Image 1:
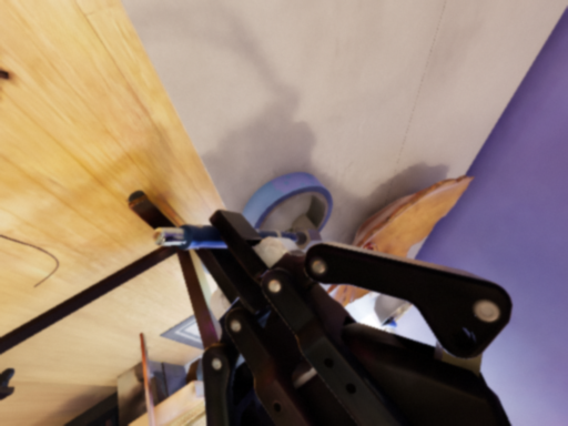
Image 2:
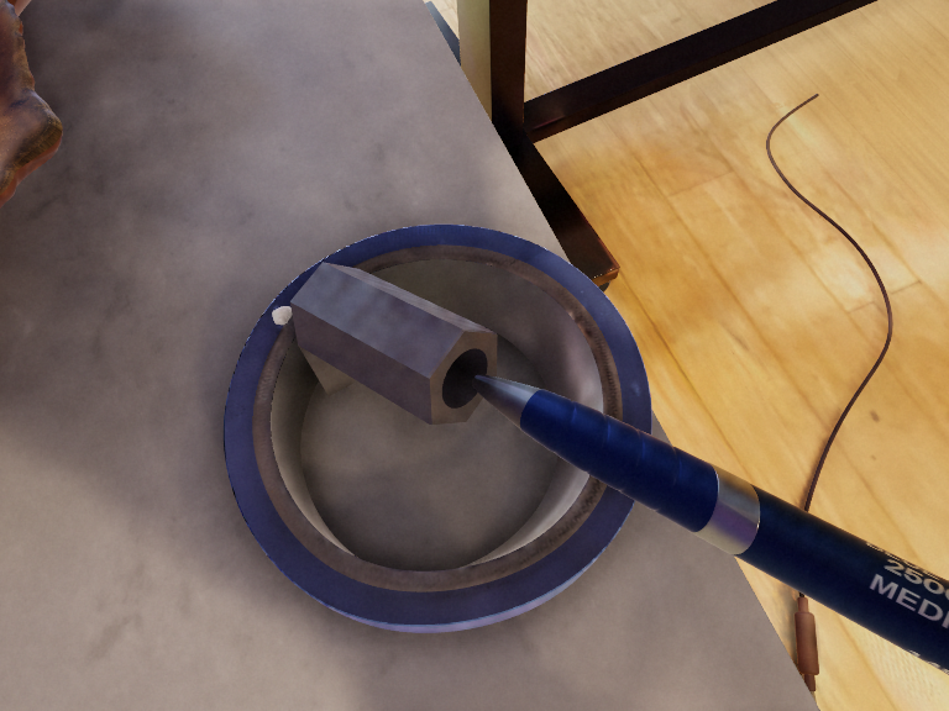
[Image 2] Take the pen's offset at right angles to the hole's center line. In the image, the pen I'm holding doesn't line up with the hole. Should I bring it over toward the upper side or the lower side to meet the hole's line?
lower

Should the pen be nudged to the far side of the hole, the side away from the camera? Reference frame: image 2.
No

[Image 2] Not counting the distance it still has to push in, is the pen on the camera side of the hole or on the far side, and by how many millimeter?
On the far side, 1.6 mm.
